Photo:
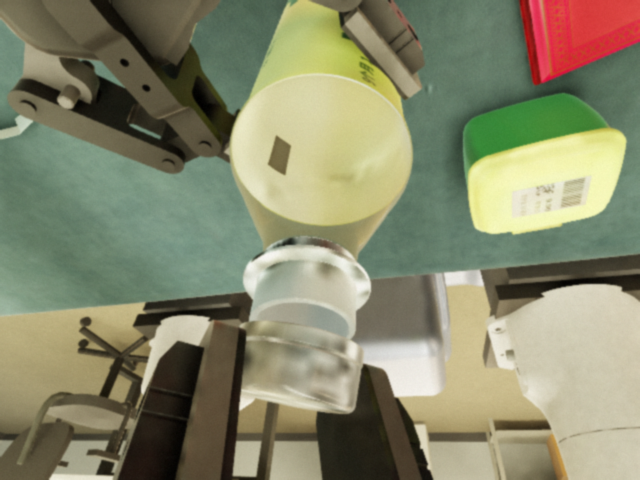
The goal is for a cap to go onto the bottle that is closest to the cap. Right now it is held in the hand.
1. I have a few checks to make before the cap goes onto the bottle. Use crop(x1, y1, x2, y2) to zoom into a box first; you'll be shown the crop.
crop(220, 250, 420, 450)
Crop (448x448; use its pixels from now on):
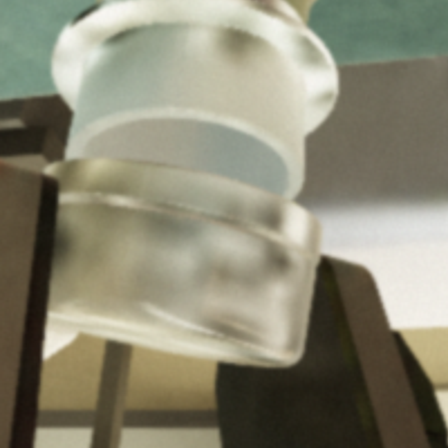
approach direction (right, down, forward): [0.06, -0.76, 0.65]
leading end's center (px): (181, 204)
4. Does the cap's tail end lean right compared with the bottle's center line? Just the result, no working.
no
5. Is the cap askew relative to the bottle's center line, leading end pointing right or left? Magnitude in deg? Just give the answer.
6° right
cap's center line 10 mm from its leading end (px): (159, 311)
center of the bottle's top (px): (184, 175)
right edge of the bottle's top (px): (304, 187)
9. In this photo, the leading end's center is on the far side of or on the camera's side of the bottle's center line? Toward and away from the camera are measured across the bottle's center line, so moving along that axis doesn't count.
camera's side
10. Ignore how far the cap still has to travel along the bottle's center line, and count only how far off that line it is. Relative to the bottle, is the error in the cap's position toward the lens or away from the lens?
Toward the lens
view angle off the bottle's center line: 63°
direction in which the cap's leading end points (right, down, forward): [0.18, -0.86, 0.48]
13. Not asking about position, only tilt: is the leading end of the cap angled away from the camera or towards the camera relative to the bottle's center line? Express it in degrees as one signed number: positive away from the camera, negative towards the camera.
-12
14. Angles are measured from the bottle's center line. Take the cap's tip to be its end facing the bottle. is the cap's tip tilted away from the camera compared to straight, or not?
no
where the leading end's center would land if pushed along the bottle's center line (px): (185, 167)
